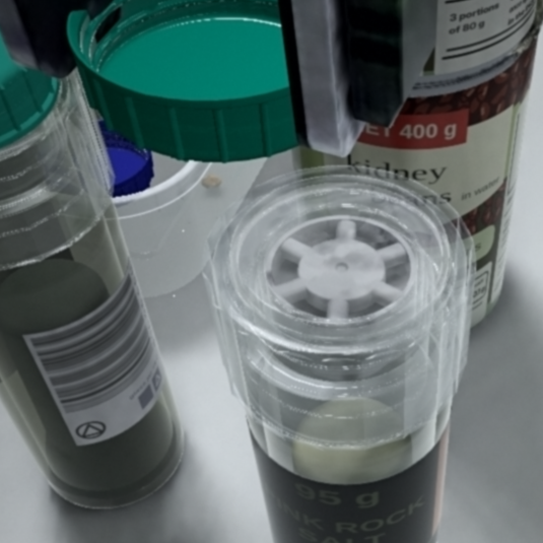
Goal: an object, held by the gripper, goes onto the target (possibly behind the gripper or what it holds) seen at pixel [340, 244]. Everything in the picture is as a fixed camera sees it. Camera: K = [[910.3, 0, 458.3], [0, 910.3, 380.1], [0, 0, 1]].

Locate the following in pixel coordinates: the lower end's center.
[225, 88]
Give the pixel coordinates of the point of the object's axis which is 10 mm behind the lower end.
[217, 27]
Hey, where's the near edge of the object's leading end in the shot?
[230, 171]
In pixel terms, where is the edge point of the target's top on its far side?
[329, 171]
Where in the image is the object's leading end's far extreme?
[221, 17]
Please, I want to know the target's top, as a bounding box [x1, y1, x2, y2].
[229, 172, 449, 326]
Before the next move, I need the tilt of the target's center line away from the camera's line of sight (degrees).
46°
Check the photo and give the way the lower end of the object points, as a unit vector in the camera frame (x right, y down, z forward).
[-0.08, 0.62, 0.78]
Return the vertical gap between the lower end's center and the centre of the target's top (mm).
25.3 mm
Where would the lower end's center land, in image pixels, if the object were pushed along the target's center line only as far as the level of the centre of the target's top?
[246, 212]
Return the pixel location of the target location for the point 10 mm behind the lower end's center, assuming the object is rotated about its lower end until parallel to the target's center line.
[215, 28]
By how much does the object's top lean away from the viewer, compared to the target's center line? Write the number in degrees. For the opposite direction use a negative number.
1
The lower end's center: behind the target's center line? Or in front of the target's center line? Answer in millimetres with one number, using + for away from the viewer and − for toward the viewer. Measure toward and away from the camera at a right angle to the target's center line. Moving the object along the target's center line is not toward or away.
9.6
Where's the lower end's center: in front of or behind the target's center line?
behind
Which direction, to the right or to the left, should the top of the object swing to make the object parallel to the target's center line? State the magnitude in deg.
left, 1°
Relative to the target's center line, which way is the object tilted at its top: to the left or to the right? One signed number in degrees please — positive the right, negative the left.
1
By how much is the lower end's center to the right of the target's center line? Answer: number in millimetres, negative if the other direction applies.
-15.4
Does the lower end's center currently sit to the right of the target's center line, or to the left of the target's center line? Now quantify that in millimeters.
left, 15.4 mm
